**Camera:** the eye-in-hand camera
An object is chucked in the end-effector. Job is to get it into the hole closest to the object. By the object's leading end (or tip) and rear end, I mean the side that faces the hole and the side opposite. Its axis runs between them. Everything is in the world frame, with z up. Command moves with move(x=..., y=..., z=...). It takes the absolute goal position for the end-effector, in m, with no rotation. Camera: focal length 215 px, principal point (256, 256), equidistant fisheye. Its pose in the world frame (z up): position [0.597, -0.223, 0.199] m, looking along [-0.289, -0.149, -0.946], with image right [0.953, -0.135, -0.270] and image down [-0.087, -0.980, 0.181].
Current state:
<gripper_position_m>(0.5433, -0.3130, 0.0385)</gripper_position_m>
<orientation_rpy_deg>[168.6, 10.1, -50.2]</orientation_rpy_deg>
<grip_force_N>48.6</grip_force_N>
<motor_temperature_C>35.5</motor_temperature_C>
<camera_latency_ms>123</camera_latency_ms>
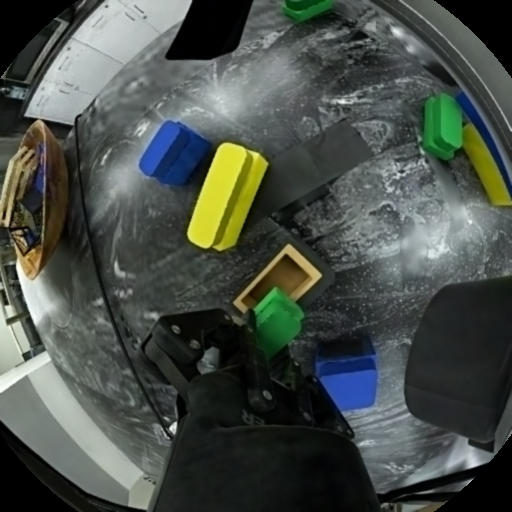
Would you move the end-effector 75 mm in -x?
move(x=0.4683, y=-0.3130, z=0.0385)

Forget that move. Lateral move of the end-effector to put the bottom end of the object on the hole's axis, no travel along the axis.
move(x=0.5540, y=-0.2867, z=0.0385)
